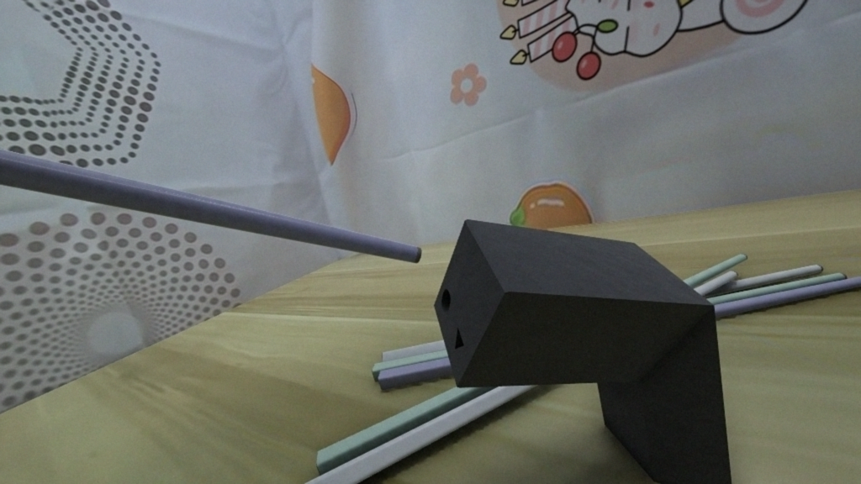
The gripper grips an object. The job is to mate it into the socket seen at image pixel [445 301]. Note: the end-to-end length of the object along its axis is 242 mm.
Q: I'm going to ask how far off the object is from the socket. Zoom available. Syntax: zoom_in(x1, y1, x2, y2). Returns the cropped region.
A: zoom_in(320, 150, 500, 330)
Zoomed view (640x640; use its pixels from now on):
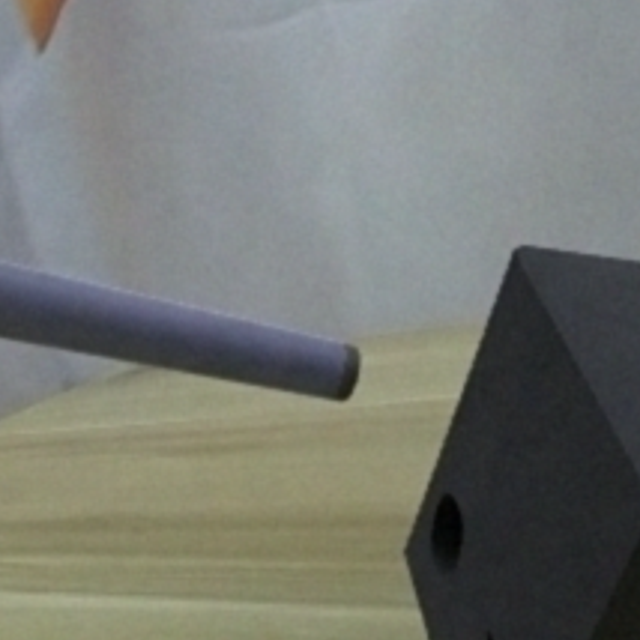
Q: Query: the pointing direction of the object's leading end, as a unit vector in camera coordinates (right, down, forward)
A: [0.92, 0.21, 0.33]
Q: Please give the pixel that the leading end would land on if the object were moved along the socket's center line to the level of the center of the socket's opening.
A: [470, 386]
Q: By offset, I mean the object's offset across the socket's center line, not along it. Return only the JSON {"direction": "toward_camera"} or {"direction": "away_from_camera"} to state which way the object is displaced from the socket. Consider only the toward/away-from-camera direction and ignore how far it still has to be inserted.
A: {"direction": "toward_camera"}
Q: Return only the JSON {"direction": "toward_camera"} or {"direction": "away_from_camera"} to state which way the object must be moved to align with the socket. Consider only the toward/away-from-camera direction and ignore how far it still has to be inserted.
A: {"direction": "away_from_camera"}
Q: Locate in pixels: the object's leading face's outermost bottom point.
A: [346, 403]
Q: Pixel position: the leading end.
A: [351, 374]
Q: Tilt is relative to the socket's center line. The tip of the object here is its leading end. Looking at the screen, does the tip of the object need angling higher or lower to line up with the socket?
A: Higher
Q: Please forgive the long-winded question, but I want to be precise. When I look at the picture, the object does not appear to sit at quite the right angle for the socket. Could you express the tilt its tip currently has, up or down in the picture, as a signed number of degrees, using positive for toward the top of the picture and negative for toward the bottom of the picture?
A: -6°
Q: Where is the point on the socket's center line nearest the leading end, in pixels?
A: [328, 530]
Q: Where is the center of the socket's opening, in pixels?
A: [446, 536]
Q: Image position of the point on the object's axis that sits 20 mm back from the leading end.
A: [52, 311]
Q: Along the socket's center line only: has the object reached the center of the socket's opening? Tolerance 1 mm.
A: no
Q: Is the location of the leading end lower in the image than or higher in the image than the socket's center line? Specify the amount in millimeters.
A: higher, 11 mm
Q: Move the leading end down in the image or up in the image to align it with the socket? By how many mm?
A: down, 11 mm
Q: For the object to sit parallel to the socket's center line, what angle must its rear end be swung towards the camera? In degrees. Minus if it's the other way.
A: -2
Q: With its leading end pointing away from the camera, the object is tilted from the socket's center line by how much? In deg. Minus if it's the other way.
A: +2
